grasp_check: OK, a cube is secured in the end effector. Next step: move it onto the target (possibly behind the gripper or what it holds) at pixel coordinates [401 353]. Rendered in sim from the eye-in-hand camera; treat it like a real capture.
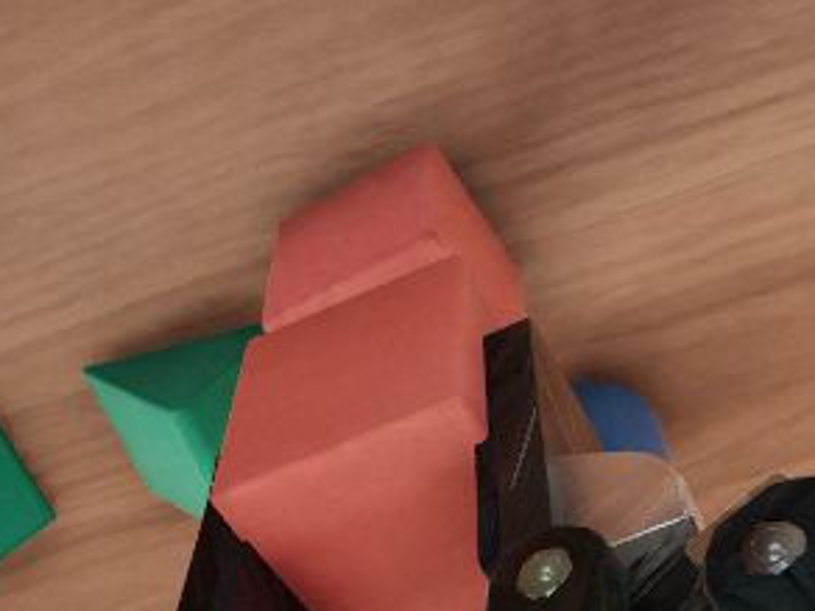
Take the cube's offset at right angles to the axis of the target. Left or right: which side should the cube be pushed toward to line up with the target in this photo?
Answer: left
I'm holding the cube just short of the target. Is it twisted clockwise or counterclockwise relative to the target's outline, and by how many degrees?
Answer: Clockwise, 5 degrees.
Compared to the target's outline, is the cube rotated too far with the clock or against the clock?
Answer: with
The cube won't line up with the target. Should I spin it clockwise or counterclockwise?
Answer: Spin it 5° counterclockwise.
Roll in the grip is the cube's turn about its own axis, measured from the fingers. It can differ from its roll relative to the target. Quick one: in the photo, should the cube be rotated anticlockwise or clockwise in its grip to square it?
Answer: It should be rotated anticlockwise in its grip.
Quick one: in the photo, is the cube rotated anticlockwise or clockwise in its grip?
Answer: It's rotated clockwise in its grip.
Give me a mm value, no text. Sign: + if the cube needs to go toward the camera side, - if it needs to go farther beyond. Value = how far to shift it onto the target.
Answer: -12
